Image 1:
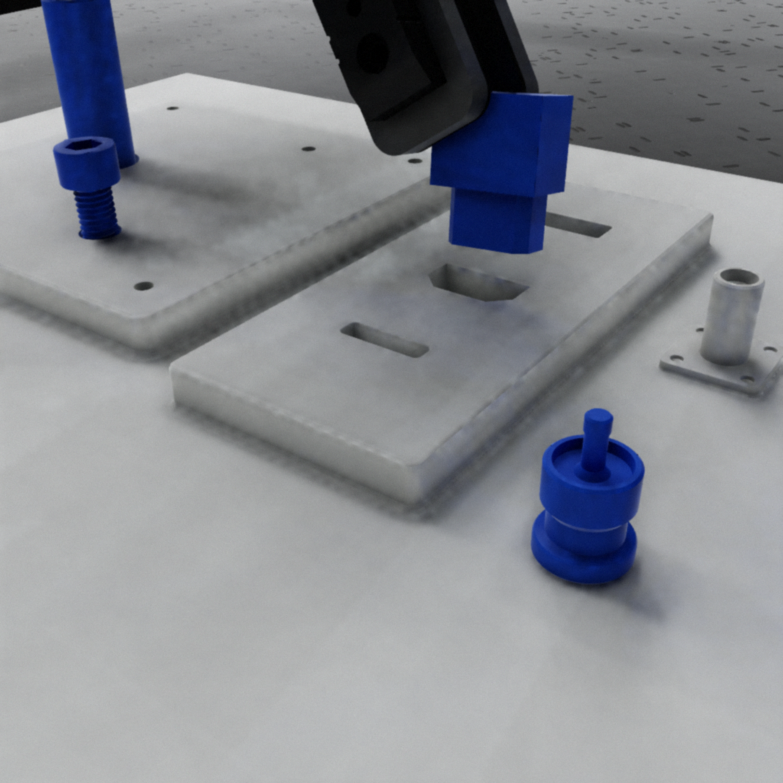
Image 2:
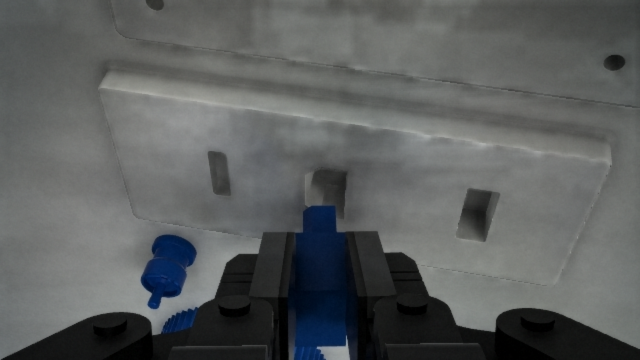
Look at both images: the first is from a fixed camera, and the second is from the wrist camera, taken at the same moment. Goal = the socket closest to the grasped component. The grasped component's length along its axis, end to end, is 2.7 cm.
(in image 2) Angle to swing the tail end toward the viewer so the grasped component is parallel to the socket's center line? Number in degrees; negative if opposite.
-7
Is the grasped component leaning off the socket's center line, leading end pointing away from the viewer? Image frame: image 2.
yes
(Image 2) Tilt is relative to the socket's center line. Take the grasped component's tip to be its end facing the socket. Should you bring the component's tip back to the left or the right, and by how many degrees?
The right, 11°
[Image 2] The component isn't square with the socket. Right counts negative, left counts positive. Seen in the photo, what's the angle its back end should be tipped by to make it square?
11°
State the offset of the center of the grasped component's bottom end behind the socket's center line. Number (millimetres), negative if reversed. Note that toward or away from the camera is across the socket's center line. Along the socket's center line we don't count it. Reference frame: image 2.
3.6
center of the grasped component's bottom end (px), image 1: [492, 246]
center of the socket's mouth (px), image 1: [473, 283]
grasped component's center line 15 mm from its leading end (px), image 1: [498, 162]
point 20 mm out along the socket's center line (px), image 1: [477, 180]
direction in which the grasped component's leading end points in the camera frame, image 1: [-0.04, 0.94, 0.33]
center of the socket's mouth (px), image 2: [325, 193]
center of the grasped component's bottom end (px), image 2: [318, 228]
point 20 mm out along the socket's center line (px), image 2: [309, 258]
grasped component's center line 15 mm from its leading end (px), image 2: [319, 277]
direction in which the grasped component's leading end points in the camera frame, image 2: [-0.02, -0.70, 0.72]
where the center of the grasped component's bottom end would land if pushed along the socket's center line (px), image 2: [325, 202]
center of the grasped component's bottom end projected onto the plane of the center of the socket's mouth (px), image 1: [490, 288]
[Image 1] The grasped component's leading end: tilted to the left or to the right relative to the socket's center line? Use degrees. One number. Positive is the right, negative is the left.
-2
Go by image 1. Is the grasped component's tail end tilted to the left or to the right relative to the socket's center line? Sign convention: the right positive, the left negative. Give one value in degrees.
2
